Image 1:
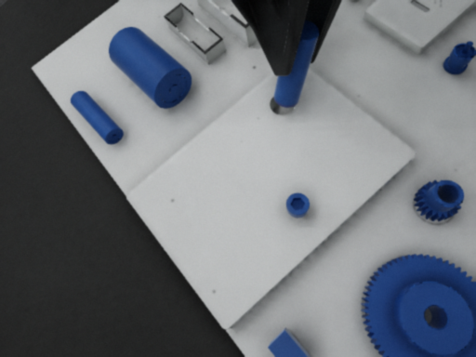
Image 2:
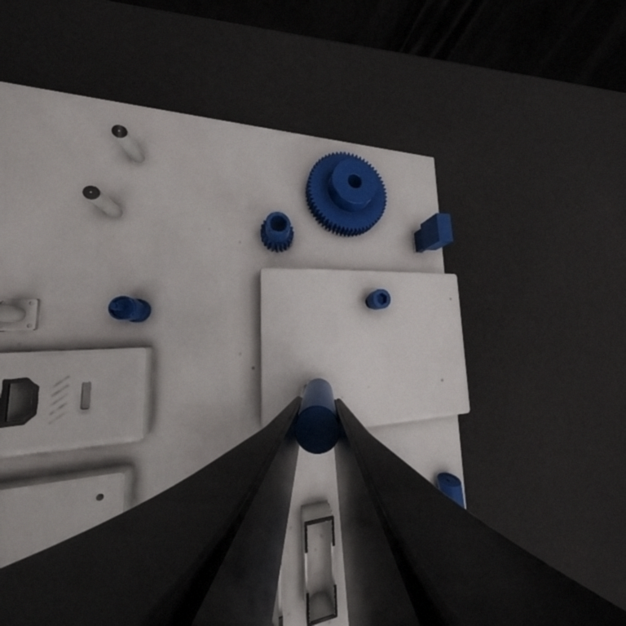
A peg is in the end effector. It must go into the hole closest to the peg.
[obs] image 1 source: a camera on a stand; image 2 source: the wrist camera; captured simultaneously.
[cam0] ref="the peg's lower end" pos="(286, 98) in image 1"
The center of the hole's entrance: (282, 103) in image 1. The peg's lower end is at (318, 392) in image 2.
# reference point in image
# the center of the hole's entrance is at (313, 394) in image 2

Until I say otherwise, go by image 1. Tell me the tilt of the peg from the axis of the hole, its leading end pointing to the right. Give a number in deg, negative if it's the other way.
-12
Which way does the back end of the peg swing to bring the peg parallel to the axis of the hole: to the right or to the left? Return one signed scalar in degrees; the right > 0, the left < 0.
-12
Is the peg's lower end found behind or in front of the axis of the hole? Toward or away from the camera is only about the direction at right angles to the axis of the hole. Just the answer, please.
in front
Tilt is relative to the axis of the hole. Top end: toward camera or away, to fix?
toward
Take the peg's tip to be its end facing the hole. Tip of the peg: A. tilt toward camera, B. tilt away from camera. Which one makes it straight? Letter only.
B
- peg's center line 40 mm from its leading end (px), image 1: (299, 45)
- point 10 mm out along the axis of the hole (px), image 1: (282, 95)
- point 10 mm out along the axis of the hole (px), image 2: (317, 399)
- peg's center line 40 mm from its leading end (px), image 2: (317, 419)
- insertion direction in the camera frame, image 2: [-0.21, 0.10, 0.97]
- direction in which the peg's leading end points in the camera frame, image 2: [0.04, 0.11, 0.99]
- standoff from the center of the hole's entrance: 11.9 mm
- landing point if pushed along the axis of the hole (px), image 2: (314, 387)
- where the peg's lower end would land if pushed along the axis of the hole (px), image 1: (286, 108)
